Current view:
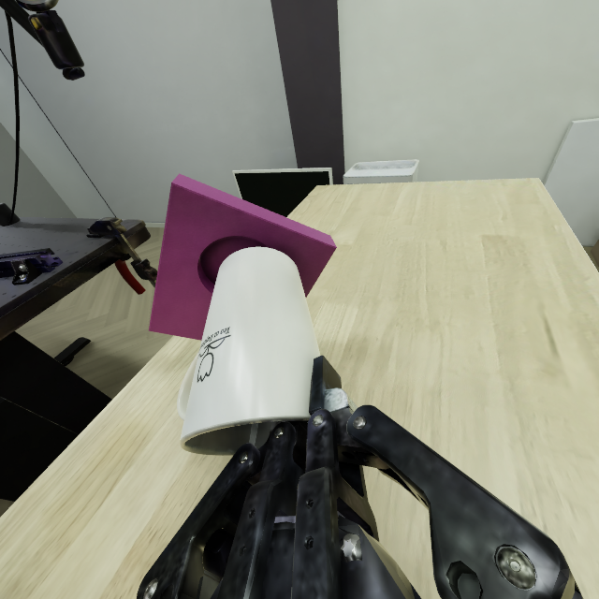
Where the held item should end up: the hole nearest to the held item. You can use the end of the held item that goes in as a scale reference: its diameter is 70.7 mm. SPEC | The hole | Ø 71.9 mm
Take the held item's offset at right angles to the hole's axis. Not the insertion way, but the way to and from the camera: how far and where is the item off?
3.9 mm too close to the camera
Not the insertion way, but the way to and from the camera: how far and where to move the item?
3.9 mm farther from the camera
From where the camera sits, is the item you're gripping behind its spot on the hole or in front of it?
In front
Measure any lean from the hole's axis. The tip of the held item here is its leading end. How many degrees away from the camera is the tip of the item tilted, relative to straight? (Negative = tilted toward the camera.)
-11°
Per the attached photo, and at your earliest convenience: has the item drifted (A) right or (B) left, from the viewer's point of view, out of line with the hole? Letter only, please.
A
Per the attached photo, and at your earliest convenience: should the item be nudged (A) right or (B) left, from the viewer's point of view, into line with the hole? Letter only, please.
B
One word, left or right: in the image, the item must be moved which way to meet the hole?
left
